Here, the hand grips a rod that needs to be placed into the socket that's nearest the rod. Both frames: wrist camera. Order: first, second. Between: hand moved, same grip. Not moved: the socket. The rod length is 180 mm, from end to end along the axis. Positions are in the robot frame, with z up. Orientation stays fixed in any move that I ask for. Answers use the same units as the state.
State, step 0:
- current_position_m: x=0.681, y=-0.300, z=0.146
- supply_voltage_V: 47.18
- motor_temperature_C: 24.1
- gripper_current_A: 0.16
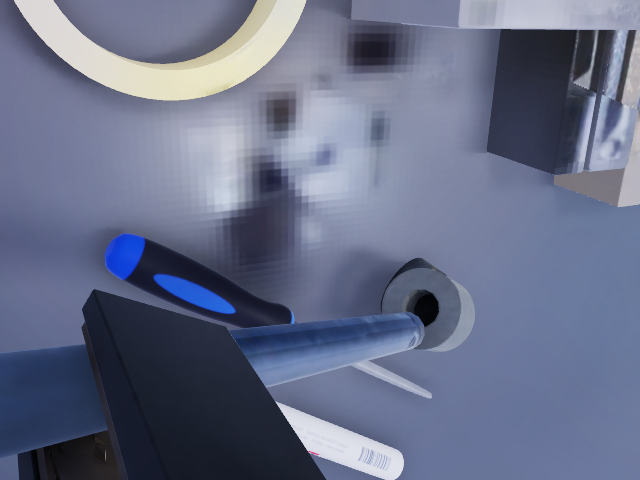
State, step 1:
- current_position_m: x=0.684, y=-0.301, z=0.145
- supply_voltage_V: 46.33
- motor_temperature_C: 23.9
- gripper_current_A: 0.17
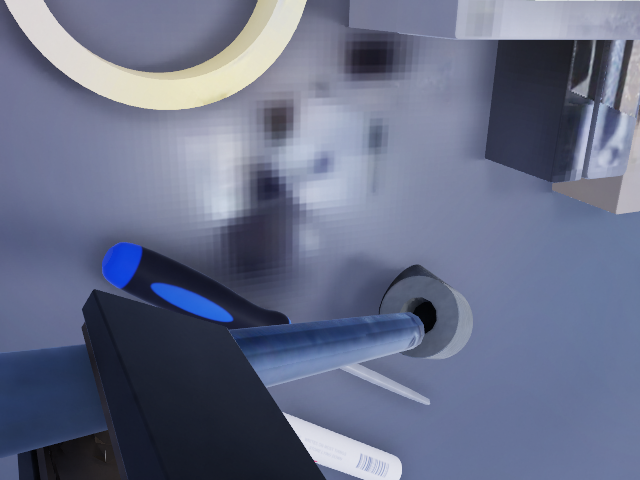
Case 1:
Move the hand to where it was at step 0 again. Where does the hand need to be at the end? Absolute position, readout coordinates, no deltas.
x=0.681, y=-0.300, z=0.146
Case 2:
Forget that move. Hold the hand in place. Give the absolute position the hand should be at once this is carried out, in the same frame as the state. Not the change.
x=0.684, y=-0.301, z=0.145
